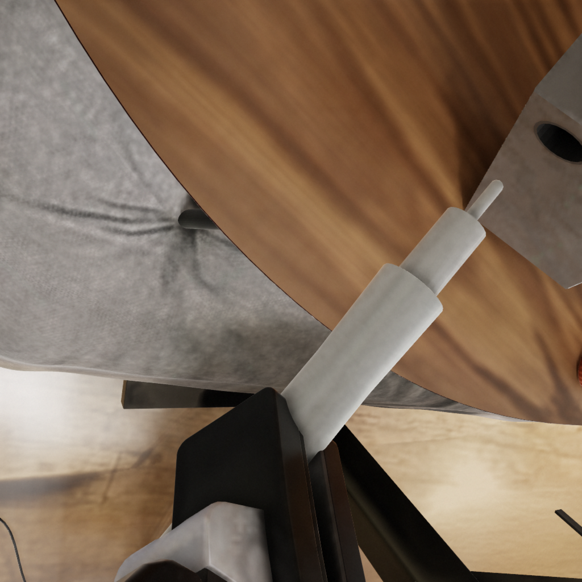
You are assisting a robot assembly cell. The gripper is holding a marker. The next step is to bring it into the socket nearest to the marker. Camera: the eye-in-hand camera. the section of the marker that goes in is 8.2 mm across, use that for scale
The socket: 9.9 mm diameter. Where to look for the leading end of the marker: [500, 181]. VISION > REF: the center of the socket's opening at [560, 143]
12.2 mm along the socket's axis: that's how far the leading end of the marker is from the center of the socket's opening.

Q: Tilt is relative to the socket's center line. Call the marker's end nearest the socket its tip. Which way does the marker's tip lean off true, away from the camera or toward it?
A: Away

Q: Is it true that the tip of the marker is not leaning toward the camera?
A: Yes

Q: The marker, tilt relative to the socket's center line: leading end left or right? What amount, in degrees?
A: Left, 1°

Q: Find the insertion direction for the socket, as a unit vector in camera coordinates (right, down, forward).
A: [0.65, -0.76, 0.01]

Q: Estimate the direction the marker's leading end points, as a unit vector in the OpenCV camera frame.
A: [0.65, -0.75, 0.13]

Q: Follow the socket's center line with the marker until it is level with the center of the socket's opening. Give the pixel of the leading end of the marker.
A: [544, 130]

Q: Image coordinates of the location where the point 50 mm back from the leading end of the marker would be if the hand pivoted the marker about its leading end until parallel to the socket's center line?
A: [319, 394]
